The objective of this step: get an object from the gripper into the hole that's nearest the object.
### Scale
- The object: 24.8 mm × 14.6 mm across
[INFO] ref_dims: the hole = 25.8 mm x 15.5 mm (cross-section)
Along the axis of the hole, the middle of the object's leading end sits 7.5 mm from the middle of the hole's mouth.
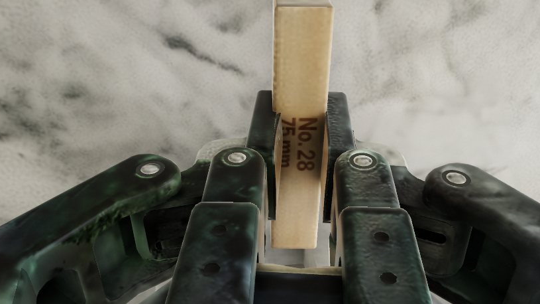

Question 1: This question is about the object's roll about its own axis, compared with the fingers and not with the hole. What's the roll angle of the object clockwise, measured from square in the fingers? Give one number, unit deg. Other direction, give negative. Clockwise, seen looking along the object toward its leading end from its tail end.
-4
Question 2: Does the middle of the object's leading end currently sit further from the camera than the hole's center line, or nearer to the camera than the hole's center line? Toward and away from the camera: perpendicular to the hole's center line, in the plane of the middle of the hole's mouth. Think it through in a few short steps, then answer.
Leading end at (291, 226), hole at (291, 259)
Gap along the axis ≈ 7.5 mm
Pushed straight in, it lands at (290, 243)
Its miss has a component of 16.2 px further from the camera
Scale that way ≈ 1.97 px/mm
Offset = 16.2 / 1.97 = 8.2 mm
=> Further
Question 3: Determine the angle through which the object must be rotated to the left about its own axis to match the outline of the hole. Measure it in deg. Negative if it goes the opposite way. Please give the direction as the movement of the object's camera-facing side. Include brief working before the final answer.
Across its leading end, its midline runs from (269, 226) to (312, 226)
Matched to the hole, that would run from (270, 227) to (312, 224)
So it's rolled about 8° to the left
=> -8
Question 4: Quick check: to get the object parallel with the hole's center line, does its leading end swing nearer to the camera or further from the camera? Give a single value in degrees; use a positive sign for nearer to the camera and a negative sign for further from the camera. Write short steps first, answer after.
If it were straight, the object would be seen about 52° from end-on
It's seen about 53° from end-on
Its tail end leans 53 - 52 = 1° further from the camera, so its leading end points nearer to the camera
=> -1
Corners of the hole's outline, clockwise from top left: (262, 236), (305, 232), (322, 285), (273, 289)
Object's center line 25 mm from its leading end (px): (294, 161)
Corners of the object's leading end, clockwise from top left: (269, 205), (309, 205), (316, 250), (270, 249)
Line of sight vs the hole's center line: 48 deg
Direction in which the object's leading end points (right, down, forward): [-0.01, 0.86, 0.50]
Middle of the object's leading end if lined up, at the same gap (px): (292, 241)
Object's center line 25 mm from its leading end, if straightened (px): (295, 162)
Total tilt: 1 deg
